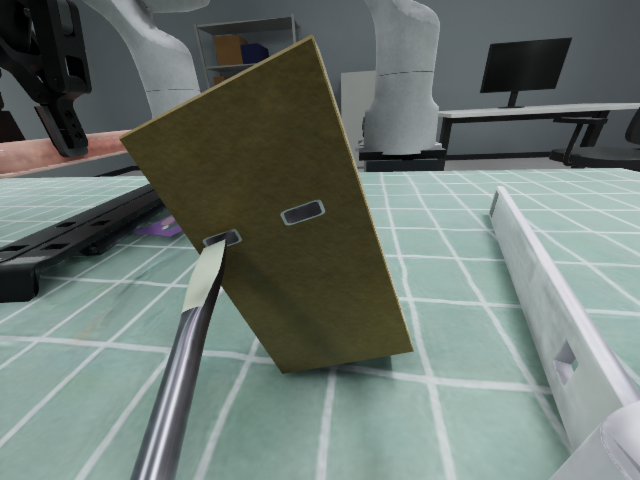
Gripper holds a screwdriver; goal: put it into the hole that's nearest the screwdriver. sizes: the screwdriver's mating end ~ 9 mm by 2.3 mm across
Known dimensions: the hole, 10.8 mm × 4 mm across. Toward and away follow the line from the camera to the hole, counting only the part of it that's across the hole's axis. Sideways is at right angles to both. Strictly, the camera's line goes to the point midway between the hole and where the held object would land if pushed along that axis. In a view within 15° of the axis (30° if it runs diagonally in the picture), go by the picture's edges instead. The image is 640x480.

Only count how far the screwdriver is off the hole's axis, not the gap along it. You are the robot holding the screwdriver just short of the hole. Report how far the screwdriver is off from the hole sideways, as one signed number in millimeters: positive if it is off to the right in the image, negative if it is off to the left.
-1 mm

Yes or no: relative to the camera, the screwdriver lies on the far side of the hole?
Yes

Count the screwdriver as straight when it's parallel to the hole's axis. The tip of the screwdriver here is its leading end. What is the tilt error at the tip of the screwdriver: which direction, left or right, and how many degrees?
Left, 17°
